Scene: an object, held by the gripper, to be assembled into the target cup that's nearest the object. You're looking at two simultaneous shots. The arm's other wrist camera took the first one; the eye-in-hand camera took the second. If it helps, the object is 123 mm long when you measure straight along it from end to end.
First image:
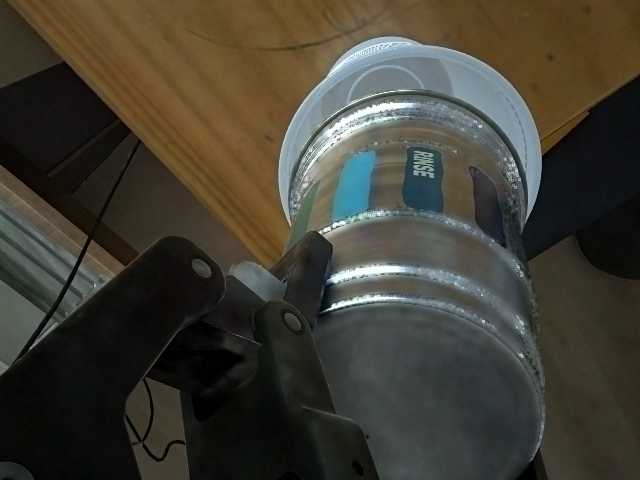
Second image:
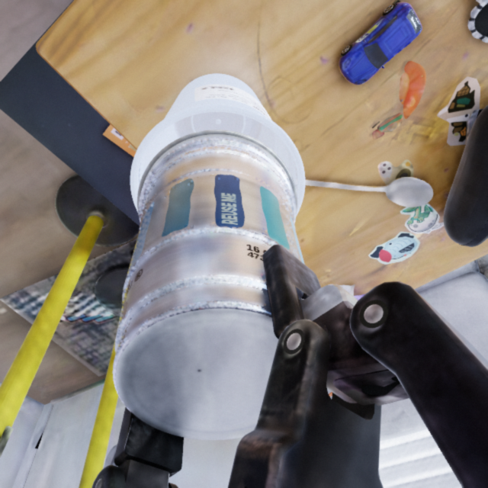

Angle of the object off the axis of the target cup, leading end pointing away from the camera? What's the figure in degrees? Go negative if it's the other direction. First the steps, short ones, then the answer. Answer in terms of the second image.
If it were straight, the object would be seen about 33° from end-on
It's seen about 26° from end-on
Its tail end leans 33 - 26 = 7° closer to the camera, so its leading end points farther from the camera
=> 7
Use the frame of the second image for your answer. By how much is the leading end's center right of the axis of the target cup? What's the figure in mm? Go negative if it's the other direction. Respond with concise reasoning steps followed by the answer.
Leading end at (218, 209), target cup at (219, 193)
Gap along the axis ≈ 26.9 mm
Pushed straight in, it lands at (218, 187)
Its miss has a component of 0.8 px left
Scale that way ≈ 1.5 px/mm
Offset = 0.8 / 1.5 = 0.5 mm
=> -0.5
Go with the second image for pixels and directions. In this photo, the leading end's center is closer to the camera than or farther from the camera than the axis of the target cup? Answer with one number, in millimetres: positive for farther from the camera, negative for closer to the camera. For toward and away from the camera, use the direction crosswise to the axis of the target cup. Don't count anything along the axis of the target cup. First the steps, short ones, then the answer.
The second image: leading end at (218, 209), target cup at (219, 193)
The first image: leading end at (404, 206), target cup at (408, 181)
Let g be the gap along the axis, d the offset away from the second image's camera, and s the offset to the right in the second image
s ≈ -0.5 mm
In the second image it looks 9.7 mm out along the axis: 0.5 g + 0.86 d = 9.7
In the first image it looks -4.4 mm across the axis (right is positive): 0.95 d + 0.31 s = -4.4
Solving: g = 27.1 mm, d = -4.5 mm
=> -4.5
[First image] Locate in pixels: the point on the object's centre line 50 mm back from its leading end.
(402, 266)
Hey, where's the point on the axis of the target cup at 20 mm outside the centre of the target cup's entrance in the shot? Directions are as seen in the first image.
(413, 198)
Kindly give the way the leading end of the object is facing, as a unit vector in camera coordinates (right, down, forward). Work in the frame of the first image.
[0.14, -0.45, 0.88]
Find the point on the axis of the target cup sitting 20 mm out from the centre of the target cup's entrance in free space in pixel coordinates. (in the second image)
(219, 209)
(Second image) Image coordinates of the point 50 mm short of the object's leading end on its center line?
(218, 255)
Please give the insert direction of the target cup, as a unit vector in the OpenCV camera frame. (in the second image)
[-0.06, -0.62, 0.78]
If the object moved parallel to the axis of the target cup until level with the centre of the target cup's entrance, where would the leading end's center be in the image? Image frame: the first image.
(398, 182)
